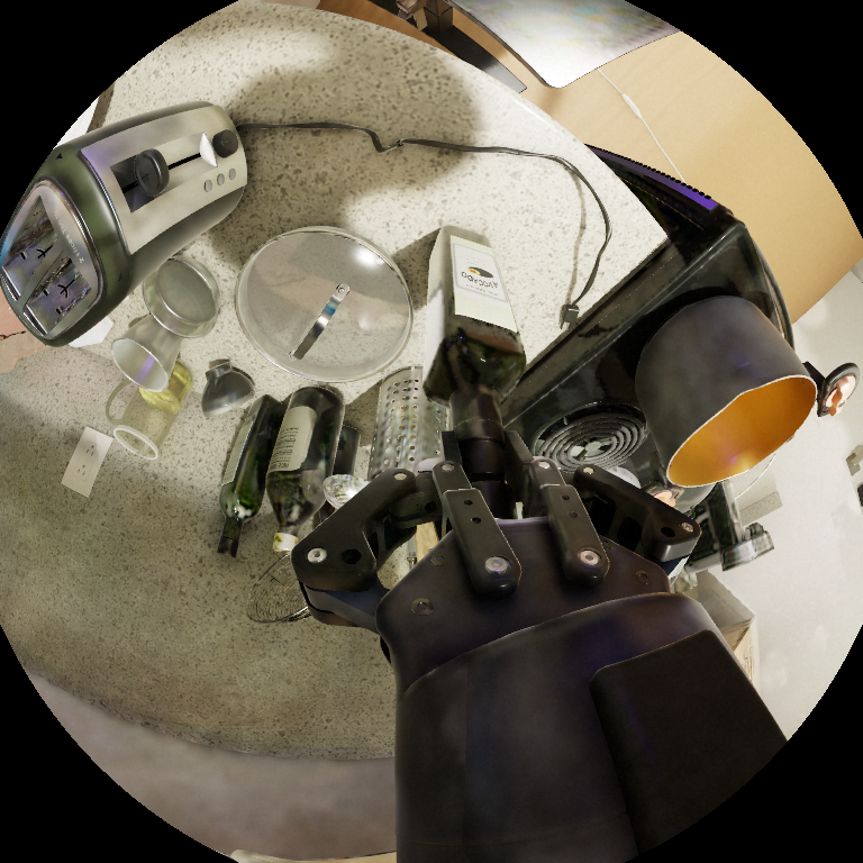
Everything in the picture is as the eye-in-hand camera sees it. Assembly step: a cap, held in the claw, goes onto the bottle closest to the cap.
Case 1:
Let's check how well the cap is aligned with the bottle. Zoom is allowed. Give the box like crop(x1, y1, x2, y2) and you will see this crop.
crop(430, 430, 550, 550)
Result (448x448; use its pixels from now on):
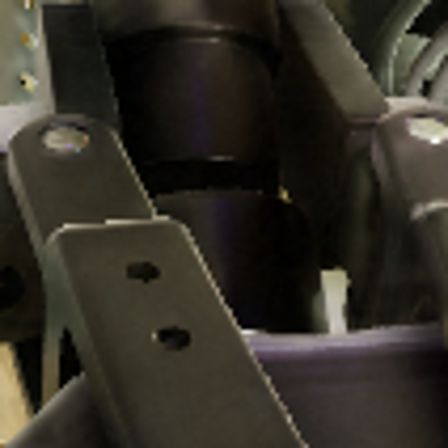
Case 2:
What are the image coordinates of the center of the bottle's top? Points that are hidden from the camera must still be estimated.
x=190, y=201
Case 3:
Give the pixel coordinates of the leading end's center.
x=198, y=240
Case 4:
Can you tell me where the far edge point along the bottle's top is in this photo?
x=192, y=239
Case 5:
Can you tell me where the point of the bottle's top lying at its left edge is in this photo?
x=96, y=208
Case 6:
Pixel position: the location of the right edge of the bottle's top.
x=284, y=194
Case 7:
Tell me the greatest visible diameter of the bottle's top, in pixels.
184 px
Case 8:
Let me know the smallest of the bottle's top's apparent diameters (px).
80 px
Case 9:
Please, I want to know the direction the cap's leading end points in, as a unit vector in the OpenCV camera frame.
[-0.02, -0.80, 0.60]
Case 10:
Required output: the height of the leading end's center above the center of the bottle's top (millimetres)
6 mm
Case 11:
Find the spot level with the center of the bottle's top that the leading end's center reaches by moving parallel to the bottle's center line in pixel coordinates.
x=195, y=200
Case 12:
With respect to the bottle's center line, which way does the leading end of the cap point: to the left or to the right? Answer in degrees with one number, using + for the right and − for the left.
-3
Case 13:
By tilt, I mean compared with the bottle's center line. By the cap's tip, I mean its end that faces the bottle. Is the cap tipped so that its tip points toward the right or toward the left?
Its tip points toward the left.
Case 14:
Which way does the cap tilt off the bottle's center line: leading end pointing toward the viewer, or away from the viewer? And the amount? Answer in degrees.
Away, 1°
